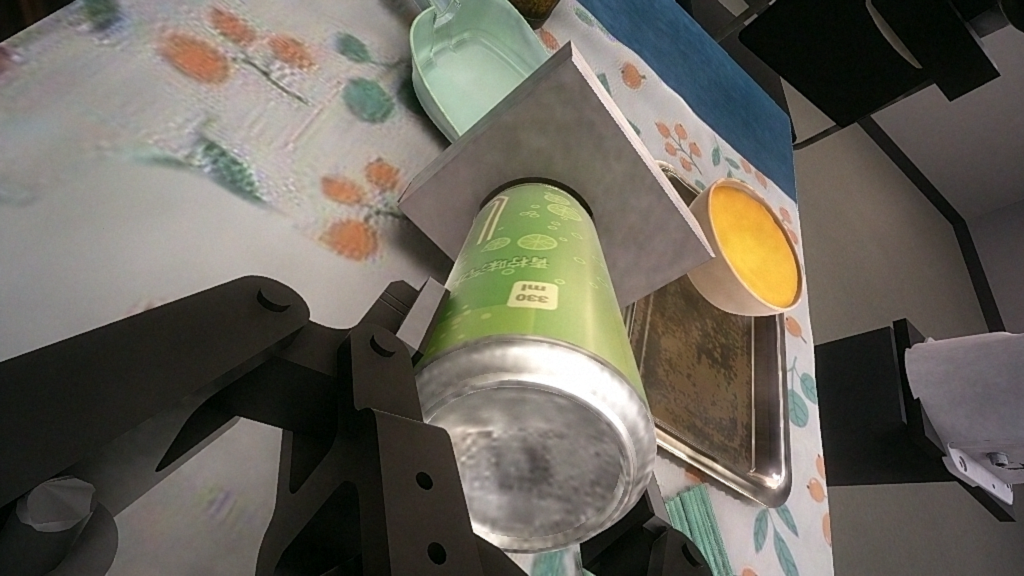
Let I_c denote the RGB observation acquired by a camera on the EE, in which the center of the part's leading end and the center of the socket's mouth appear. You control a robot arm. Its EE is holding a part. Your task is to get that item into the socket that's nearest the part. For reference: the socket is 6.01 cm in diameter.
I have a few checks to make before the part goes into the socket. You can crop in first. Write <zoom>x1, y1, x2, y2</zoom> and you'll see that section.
<zoom>260, 16, 820, 576</zoom>
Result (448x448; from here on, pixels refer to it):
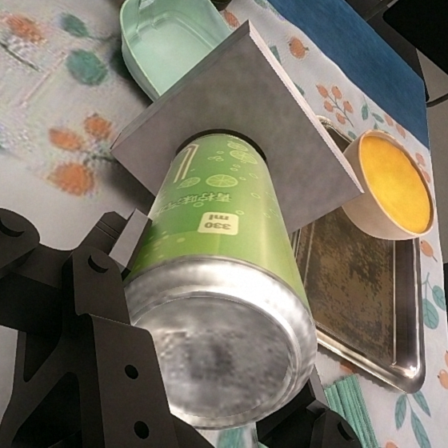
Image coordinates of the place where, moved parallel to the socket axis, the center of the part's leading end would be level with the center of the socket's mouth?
(219, 175)
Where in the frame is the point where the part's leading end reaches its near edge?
(222, 133)
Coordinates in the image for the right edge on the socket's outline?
(269, 179)
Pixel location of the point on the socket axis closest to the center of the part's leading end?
(218, 180)
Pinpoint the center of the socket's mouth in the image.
(219, 175)
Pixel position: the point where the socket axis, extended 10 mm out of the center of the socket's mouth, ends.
(218, 184)
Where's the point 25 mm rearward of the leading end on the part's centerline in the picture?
(217, 195)
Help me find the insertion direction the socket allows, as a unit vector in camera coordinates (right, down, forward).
[0.07, -0.58, 0.81]
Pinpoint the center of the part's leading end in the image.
(218, 180)
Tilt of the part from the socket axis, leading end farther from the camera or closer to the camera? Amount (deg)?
12° farther
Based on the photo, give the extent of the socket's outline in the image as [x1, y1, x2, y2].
[169, 128, 269, 216]
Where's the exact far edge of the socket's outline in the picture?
(216, 216)
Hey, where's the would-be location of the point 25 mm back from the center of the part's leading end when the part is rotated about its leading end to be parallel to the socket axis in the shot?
(216, 203)
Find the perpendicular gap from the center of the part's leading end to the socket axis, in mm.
0.2
